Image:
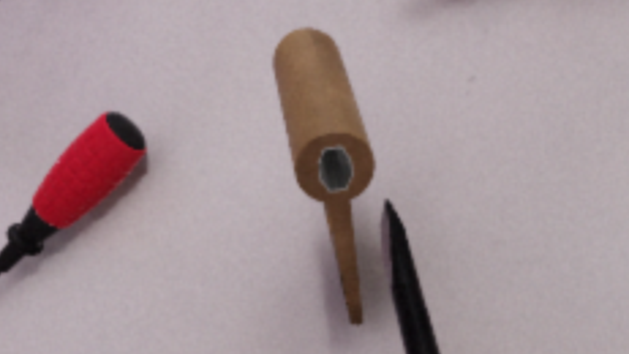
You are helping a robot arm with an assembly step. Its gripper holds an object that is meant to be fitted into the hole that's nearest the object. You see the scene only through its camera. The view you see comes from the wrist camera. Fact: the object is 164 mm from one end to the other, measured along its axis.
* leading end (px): (384, 212)
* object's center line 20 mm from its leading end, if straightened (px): (410, 293)
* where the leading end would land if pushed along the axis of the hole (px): (356, 124)

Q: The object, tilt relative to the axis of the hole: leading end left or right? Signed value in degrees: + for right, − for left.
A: 1.6

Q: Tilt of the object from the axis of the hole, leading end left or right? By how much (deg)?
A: 1.6° right

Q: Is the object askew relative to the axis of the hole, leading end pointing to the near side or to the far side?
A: far side

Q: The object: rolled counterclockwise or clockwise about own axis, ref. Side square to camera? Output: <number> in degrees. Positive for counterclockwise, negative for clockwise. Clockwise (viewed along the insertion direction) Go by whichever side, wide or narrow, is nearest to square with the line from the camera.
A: -23.6

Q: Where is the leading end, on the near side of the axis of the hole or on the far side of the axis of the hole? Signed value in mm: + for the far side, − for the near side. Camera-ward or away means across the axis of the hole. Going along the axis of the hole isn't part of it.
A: -8
